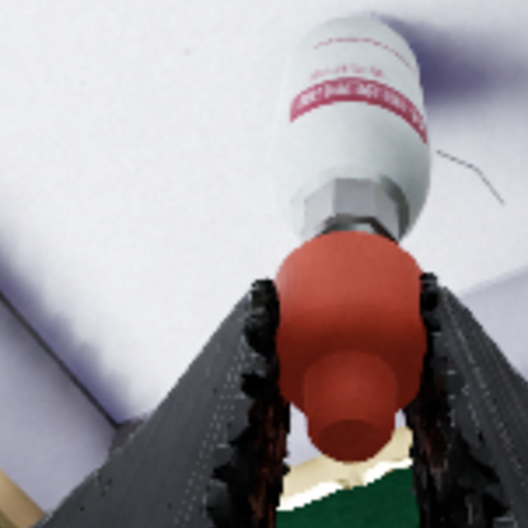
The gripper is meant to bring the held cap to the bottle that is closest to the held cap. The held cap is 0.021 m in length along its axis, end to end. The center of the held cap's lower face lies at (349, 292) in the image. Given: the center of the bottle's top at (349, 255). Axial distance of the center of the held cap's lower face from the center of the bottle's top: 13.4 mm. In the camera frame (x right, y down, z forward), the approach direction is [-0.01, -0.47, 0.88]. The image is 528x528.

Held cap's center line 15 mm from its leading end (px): (350, 392)
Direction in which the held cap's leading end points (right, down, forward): [-0.01, -0.48, 0.87]
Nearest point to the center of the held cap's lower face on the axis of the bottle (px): (349, 324)
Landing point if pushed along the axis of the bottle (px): (348, 225)
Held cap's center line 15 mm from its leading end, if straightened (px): (350, 390)

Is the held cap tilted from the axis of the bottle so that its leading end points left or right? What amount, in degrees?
Left, 0.1°

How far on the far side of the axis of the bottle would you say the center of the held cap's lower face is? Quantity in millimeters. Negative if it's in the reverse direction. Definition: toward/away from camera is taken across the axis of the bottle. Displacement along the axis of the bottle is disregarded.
-5.2

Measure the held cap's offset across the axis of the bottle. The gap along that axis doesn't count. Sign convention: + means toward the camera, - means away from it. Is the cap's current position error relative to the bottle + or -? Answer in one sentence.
The error is +.
